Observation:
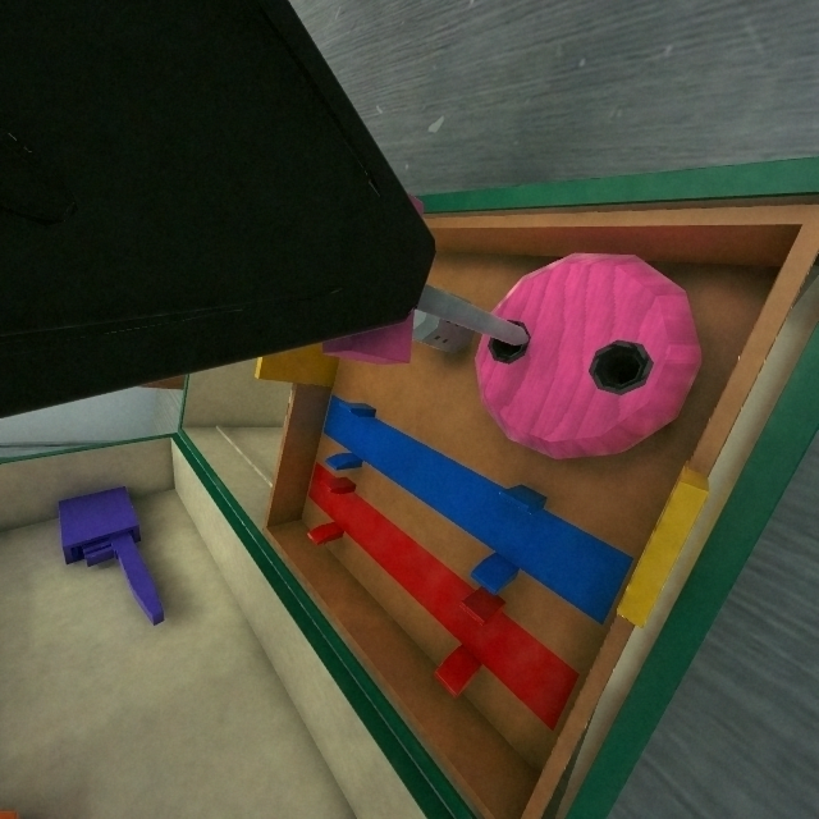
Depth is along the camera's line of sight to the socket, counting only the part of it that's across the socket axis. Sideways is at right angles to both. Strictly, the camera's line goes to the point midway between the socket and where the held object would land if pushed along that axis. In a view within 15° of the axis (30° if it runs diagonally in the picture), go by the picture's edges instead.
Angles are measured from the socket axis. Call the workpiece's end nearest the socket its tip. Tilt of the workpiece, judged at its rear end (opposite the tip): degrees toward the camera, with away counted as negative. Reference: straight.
-4°

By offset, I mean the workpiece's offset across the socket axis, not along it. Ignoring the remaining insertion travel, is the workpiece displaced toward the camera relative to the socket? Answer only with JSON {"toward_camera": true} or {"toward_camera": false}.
{"toward_camera": true}

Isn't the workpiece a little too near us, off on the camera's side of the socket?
Yes

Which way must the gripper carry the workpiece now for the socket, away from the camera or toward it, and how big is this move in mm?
Away from the camera, 4.5 mm.

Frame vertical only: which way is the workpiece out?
Toward the top

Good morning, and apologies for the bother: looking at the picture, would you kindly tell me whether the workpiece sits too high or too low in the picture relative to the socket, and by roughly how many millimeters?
Too high, by 2.0 mm

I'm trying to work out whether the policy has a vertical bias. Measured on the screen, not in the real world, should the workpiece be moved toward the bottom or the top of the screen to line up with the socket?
Bottom
